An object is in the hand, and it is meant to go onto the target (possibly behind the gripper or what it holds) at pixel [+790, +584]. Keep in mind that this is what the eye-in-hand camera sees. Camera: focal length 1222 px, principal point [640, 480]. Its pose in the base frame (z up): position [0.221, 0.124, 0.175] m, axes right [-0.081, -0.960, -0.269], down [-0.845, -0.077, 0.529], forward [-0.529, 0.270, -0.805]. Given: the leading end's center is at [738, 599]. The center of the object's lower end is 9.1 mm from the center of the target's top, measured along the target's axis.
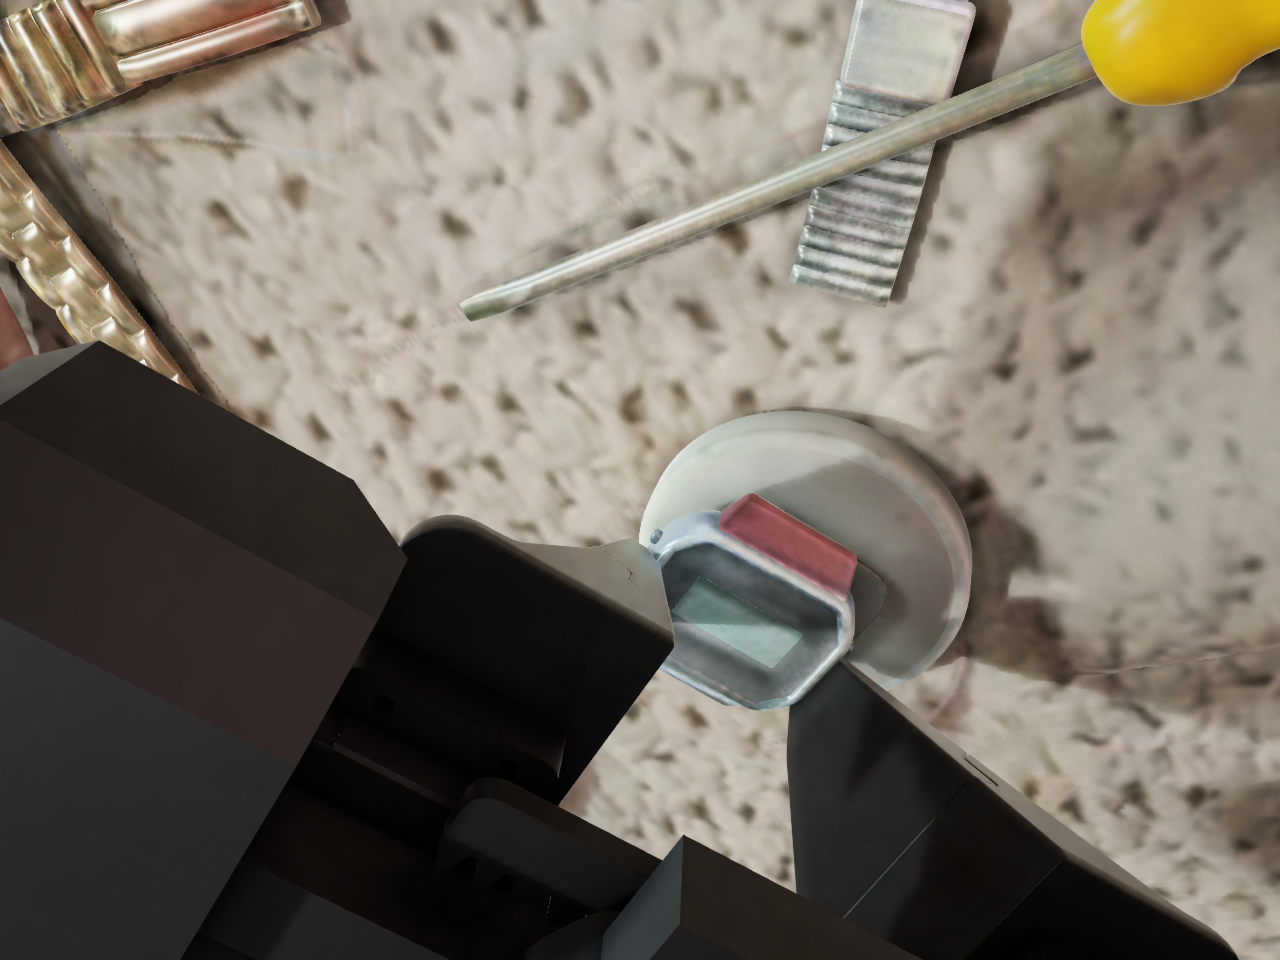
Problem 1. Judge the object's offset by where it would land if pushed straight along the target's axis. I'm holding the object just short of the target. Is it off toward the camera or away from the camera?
It's off toward the camera.
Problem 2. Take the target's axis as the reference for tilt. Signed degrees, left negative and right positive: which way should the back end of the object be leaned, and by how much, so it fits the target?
-7°
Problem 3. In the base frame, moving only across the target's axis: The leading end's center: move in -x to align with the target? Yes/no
Yes
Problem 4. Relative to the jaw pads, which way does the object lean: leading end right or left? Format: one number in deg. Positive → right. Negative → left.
0
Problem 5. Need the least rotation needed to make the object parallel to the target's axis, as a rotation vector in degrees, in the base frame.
[-7, 0, 0]
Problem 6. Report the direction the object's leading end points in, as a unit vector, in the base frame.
[0.00, 0.12, -0.99]
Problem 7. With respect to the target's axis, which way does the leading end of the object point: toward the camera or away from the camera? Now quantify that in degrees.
Away, 2°
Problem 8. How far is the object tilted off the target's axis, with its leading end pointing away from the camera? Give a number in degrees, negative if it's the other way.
2
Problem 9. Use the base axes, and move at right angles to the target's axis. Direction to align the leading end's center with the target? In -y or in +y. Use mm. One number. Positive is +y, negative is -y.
-7.1
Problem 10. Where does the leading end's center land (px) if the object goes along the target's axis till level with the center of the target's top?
[748, 566]
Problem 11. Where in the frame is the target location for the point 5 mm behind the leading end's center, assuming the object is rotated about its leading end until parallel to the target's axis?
[731, 618]
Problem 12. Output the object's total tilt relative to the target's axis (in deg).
7°
